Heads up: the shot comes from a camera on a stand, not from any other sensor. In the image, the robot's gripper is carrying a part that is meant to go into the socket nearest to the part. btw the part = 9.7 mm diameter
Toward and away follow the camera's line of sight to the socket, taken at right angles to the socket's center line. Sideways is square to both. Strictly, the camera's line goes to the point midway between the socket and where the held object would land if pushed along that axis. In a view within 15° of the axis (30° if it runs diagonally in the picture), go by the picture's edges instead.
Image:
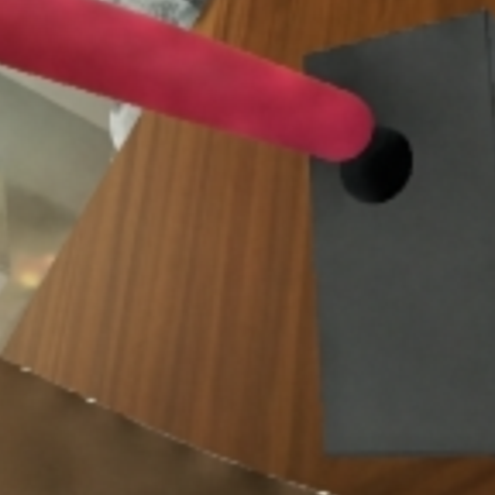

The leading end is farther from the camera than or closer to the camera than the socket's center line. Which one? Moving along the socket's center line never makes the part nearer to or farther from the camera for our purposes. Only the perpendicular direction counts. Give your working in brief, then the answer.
Leading end at x=354, y=131, socket at x=375, y=164
Gap along the axis ≈ 3.2 mm
Pushed straight in, it lands at x=365, y=136
Its miss has a component of 20.9 px farther from the camera
Scale that way ≈ 6.77 px/mm
Offset = 20.9 / 6.77 = 3.1 mm
So: farther

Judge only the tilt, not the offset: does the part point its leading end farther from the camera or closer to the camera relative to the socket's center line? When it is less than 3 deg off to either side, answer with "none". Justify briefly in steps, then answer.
Leading end at x=354, y=131
50 mm back along its center line: x=36, y=26
If it were straight, that would be at x=113, y=24
The difference has a component of 80.7 px farther from the camera
At about 7.49 px/mm, that's 80.7 / 7.49 = 10.8 mm
Its rear end leans asin(10.8 / 50) = 12° that way, so its leading end points closer to the camera
So: closer

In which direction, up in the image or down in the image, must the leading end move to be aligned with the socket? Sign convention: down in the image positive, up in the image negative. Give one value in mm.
+2.9

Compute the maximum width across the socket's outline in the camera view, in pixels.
81 px

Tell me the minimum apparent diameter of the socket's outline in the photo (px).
71 px

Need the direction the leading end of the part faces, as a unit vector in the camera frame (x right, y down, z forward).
[0.74, 0.14, 0.66]

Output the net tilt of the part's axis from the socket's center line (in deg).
13 deg
